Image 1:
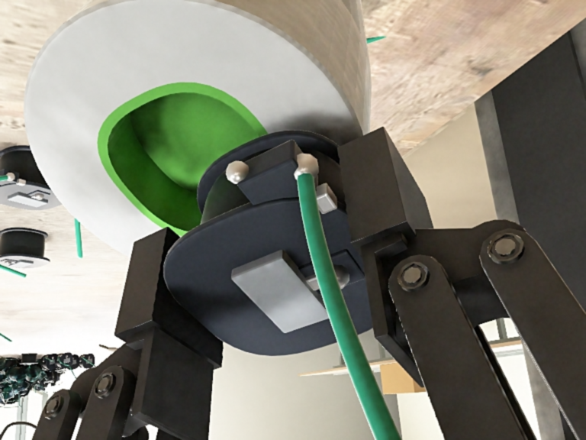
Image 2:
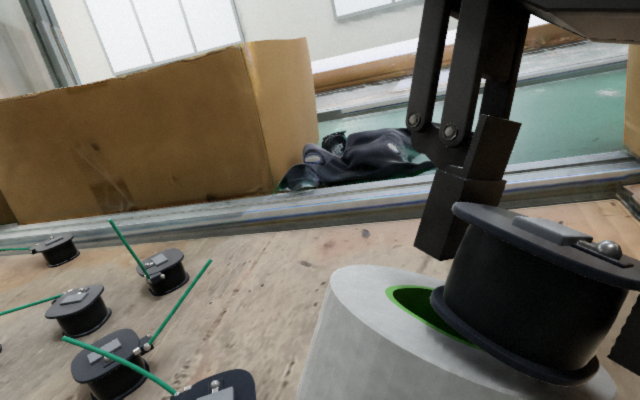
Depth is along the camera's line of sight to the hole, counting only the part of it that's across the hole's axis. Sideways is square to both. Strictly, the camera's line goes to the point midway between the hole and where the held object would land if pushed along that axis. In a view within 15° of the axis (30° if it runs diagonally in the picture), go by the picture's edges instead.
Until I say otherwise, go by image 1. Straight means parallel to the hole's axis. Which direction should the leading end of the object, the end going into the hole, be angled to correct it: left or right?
right

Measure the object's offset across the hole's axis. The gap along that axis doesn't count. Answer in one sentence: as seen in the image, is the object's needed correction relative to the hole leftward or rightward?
Its needed correction is leftward.

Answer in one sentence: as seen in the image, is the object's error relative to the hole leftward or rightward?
Its error is rightward.

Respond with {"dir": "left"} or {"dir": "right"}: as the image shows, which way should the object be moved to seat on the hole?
{"dir": "left"}
